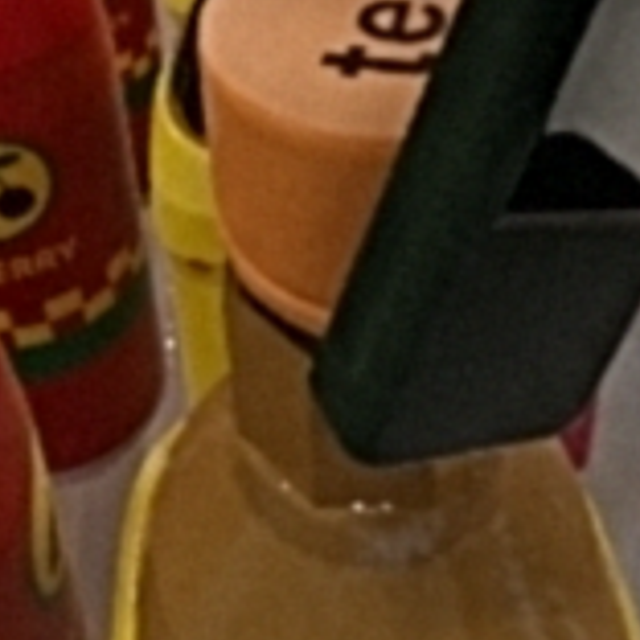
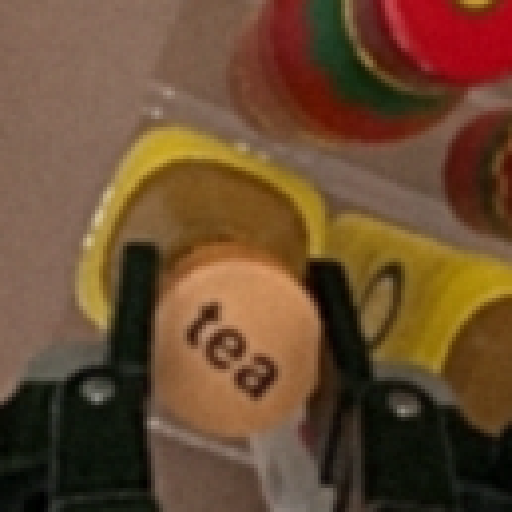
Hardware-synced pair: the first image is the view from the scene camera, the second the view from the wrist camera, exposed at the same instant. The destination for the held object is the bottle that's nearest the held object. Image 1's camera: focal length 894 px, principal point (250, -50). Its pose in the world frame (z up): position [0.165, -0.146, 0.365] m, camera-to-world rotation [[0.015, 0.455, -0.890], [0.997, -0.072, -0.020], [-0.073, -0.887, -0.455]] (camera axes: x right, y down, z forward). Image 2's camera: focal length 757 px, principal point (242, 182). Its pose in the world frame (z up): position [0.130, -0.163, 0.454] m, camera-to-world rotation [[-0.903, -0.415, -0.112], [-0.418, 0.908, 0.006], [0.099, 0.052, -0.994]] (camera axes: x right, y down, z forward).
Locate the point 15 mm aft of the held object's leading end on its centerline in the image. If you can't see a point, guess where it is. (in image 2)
(233, 340)
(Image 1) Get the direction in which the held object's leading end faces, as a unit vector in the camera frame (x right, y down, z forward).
[0.08, 0.88, 0.47]
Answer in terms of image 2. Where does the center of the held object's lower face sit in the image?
(227, 321)
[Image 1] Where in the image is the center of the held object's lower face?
(390, 207)
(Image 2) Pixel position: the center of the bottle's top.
(219, 298)
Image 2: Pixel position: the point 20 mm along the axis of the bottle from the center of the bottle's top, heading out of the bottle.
(227, 322)
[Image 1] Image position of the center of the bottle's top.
(361, 256)
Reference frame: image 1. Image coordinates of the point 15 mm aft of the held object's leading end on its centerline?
(389, 70)
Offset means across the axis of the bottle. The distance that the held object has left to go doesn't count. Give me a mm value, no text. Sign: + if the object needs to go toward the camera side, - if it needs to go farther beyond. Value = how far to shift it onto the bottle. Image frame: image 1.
3
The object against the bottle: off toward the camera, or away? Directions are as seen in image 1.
away
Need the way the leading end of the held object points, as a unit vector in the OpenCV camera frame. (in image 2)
[-0.09, -0.04, 1.00]
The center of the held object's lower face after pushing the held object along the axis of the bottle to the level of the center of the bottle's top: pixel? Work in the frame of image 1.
(390, 228)
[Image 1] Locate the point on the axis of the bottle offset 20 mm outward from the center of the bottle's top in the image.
(356, 67)
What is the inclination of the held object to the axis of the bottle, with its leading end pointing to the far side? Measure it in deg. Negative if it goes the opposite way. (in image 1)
1
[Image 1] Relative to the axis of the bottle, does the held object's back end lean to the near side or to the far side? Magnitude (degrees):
near side, 1°
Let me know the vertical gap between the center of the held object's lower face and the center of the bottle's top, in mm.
3 mm
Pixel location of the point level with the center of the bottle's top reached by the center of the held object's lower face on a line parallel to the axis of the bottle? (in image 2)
(226, 318)
